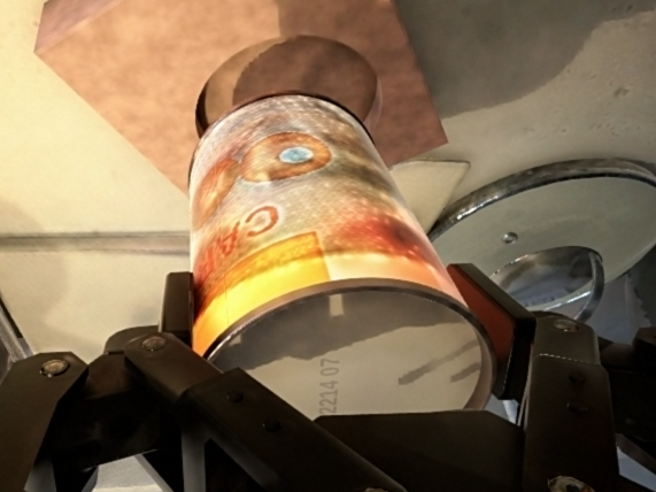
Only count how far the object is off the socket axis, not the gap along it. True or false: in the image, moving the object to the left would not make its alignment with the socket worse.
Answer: False

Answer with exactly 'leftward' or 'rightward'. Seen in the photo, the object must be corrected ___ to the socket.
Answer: rightward

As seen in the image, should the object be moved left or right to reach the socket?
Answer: Right

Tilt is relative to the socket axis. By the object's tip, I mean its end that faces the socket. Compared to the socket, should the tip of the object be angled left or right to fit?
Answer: Right.

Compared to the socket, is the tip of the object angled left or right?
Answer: Left.

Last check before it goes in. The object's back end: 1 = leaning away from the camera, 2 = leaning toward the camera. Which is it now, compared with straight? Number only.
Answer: 2

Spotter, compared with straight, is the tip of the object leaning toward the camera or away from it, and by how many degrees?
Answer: Away from the camera, 18°
